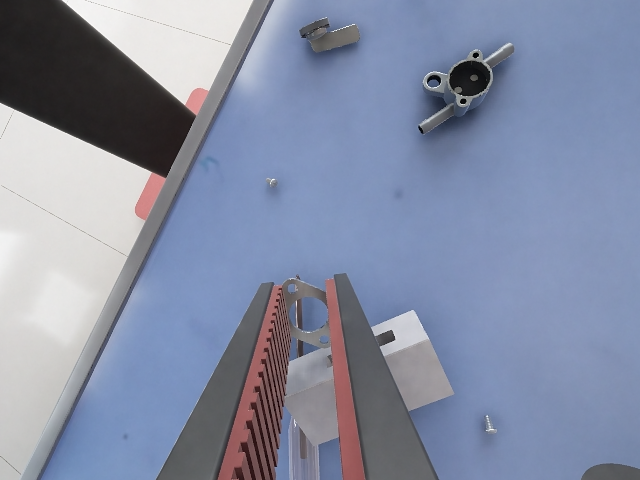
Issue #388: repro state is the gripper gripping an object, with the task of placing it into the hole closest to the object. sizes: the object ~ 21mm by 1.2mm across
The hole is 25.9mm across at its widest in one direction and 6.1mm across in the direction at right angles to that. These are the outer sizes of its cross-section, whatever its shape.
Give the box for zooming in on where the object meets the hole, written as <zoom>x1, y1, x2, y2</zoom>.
<zoom>240, 220, 430, 410</zoom>
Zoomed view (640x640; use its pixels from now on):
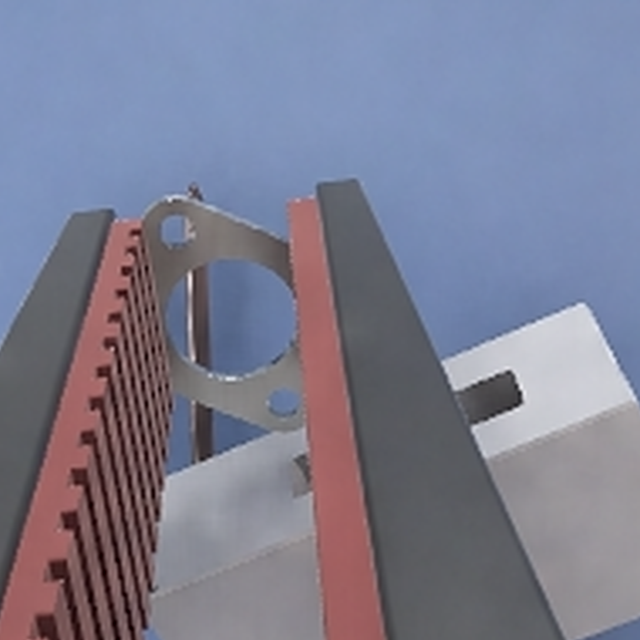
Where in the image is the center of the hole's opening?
(403, 433)
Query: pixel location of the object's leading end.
(300, 426)
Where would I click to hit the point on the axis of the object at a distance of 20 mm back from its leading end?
(208, 280)
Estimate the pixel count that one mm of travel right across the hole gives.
9.6
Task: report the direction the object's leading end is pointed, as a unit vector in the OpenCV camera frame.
[0.48, 0.84, 0.25]
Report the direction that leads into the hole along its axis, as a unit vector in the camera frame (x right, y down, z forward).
[0.45, 0.84, 0.31]
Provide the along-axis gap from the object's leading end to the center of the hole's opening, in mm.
2.9
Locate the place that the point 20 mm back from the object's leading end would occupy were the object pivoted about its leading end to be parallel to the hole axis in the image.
(214, 282)
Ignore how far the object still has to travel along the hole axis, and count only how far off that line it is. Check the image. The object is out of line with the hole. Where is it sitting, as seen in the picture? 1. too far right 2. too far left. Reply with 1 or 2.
2
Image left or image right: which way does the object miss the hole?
Image left
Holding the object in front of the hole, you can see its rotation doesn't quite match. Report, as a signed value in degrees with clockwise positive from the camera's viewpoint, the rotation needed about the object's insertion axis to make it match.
+2 degrees
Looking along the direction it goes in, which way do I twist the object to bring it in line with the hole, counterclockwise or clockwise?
Twist it 2° clockwise.
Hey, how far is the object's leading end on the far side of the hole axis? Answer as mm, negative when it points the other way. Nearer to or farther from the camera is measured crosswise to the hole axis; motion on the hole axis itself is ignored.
+6.3
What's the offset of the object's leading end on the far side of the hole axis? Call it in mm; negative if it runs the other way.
+6.3
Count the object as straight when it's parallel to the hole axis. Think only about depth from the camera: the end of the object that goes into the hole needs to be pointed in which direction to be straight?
Away from the camera
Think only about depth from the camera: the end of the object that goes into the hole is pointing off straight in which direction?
Toward the camera
